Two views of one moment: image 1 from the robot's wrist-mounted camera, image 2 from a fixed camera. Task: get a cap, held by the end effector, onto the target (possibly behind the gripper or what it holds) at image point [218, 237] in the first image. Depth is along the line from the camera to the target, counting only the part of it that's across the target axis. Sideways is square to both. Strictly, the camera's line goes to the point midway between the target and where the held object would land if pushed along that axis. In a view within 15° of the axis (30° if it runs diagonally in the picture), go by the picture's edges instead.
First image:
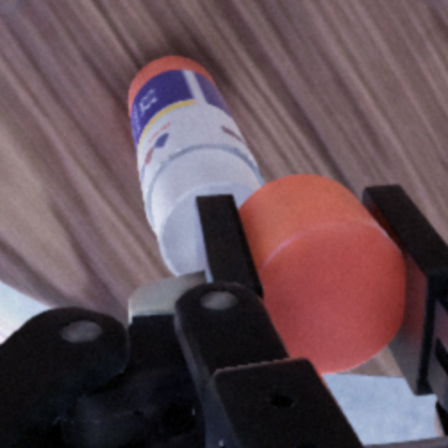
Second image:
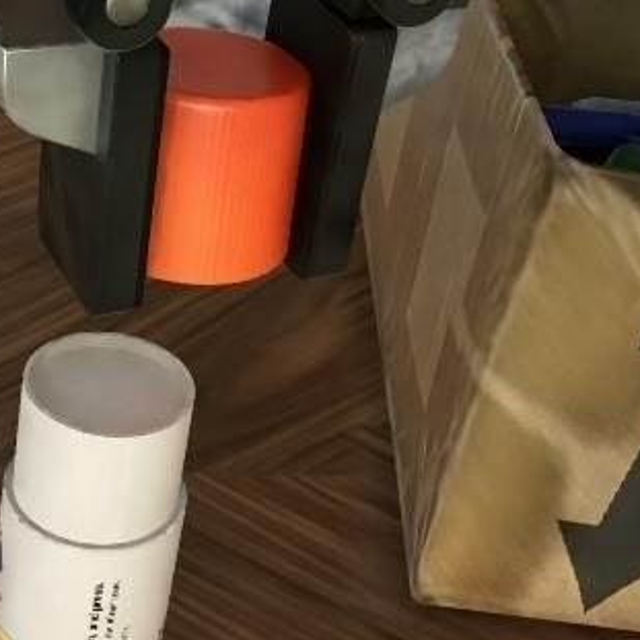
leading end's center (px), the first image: (298, 245)
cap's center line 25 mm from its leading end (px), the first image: (331, 301)
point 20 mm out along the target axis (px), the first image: (233, 283)
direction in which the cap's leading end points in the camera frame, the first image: [-0.05, -0.14, 0.99]
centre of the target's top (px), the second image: (110, 382)
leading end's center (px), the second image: (190, 237)
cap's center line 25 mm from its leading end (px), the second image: (209, 64)
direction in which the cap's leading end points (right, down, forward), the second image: [-0.12, 0.85, 0.52]
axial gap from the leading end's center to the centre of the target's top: 18 mm
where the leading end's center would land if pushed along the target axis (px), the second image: (172, 345)
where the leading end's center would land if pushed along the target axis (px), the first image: (278, 205)
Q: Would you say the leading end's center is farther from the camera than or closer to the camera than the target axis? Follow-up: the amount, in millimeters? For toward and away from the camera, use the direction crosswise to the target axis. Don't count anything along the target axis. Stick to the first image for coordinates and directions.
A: closer, 1 mm
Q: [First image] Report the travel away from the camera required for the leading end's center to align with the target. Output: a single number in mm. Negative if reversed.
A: 1
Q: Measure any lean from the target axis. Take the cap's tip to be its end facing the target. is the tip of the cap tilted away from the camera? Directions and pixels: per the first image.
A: yes
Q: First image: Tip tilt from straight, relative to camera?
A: 4.4° away from the camera.
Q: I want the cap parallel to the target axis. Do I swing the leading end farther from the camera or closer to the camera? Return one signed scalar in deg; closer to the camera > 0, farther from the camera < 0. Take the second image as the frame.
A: -3.7
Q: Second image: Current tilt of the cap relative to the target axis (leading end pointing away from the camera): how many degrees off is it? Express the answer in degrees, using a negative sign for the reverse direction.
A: -3.7
